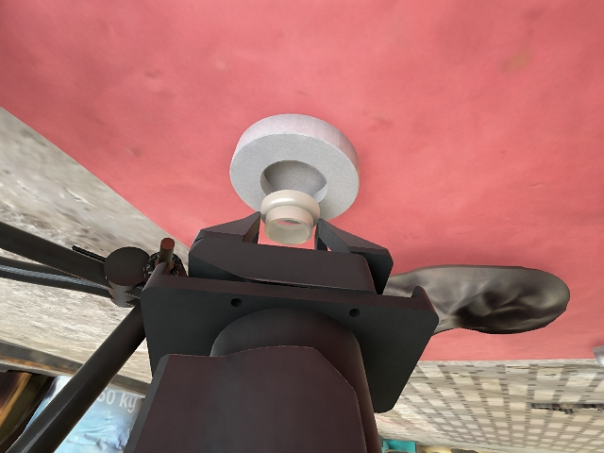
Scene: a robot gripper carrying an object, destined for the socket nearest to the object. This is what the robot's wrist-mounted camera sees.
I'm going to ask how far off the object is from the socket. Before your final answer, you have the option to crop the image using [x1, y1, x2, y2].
[210, 130, 340, 260]
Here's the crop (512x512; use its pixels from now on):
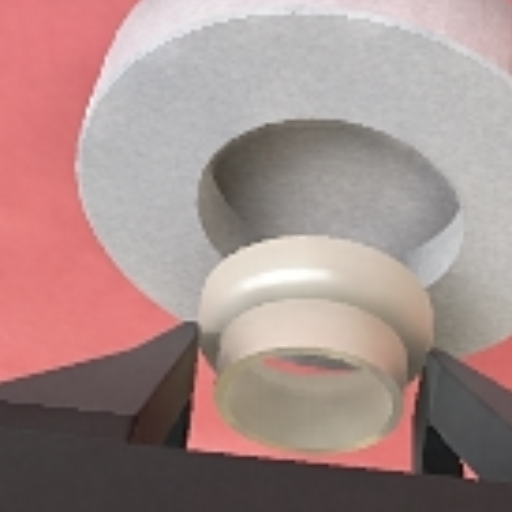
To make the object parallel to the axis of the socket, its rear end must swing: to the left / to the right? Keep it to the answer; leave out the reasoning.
left
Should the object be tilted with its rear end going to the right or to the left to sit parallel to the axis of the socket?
left
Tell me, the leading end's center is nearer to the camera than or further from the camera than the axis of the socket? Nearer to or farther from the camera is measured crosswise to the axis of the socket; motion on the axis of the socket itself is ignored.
further
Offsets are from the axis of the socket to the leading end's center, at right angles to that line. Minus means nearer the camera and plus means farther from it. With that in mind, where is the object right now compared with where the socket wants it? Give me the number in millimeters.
+13.1 mm
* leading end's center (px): (316, 313)
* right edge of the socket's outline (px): (461, 244)
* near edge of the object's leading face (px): (330, 237)
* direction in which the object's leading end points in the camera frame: [0.04, -0.82, 0.58]
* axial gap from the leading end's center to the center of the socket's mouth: 8.7 mm
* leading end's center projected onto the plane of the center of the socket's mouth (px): (323, 273)
